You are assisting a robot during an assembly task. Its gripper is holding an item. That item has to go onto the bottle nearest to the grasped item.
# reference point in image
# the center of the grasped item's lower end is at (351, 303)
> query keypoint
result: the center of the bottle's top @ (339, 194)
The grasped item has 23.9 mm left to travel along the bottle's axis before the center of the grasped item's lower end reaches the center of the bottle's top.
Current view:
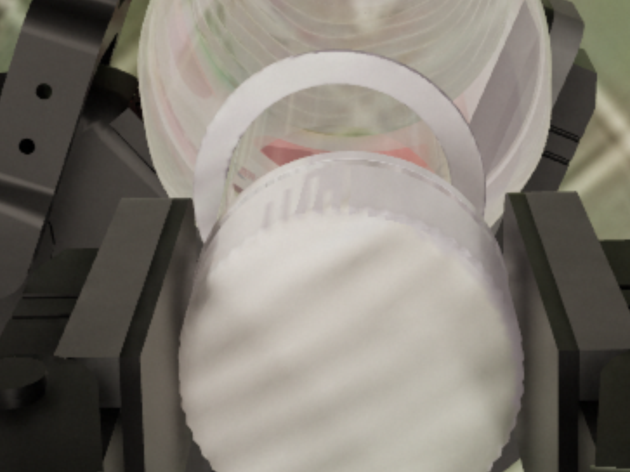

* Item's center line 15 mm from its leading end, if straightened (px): (349, 373)
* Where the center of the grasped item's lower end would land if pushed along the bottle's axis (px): (352, 215)
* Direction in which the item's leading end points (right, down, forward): [0.02, -0.15, 0.99]

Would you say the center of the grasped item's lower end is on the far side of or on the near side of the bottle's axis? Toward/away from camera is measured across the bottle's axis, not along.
Far side

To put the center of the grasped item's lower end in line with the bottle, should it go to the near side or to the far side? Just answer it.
Near side
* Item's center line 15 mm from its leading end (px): (350, 373)

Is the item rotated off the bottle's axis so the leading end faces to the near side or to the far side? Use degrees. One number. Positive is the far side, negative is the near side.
0

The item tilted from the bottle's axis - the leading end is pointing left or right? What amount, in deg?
0°
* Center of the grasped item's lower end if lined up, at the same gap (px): (335, 279)
